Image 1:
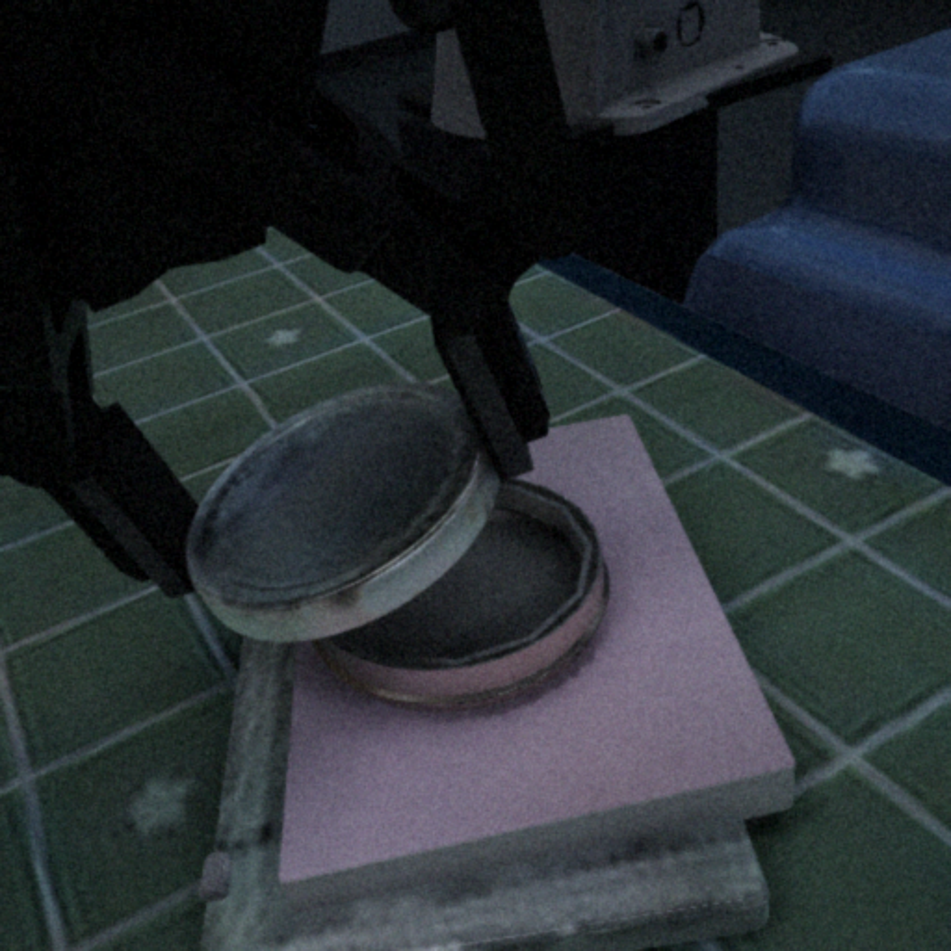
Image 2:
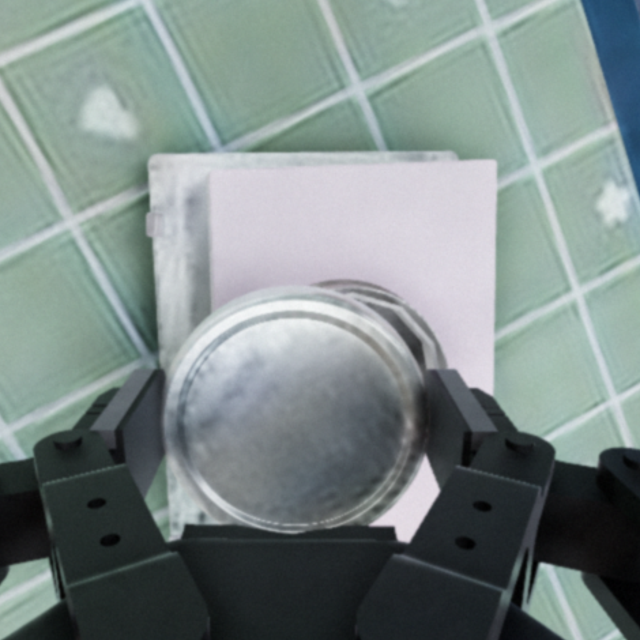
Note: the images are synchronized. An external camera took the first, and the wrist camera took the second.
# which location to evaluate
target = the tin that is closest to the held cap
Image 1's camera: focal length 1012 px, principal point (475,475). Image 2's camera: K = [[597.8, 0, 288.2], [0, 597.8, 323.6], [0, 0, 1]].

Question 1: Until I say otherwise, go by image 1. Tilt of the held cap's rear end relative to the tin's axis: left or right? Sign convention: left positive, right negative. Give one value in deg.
14
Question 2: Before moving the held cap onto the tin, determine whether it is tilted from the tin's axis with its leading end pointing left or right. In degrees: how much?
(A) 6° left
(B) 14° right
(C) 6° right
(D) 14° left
B
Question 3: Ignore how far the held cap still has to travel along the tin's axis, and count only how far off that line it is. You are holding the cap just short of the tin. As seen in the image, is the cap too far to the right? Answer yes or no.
No
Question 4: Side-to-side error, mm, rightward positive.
-19 mm
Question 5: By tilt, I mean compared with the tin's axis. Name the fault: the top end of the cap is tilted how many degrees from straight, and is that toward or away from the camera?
2 degrees toward the camera
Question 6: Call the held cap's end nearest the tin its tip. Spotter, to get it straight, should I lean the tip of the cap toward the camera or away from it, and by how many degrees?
Toward the camera, 2°
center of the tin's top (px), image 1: (452,561)
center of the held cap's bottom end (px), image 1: (349,514)
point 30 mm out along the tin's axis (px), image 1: (430,445)
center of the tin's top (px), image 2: (348,396)
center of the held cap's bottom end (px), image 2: (294,412)
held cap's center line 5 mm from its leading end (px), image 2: (294,420)
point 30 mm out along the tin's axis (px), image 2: (386,431)
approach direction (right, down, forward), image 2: [-0.21, -0.17, 0.96]
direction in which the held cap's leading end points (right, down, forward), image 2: [0.02, -0.23, 0.97]
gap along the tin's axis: 15 mm
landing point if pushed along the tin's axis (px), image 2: (282,396)
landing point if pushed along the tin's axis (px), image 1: (363,570)
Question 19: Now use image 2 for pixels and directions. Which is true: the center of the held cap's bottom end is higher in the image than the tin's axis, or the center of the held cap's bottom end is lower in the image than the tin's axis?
higher
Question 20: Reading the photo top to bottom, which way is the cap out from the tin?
Toward the top
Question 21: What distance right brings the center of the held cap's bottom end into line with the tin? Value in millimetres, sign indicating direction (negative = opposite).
19
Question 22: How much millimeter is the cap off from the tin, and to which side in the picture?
19 mm to the left
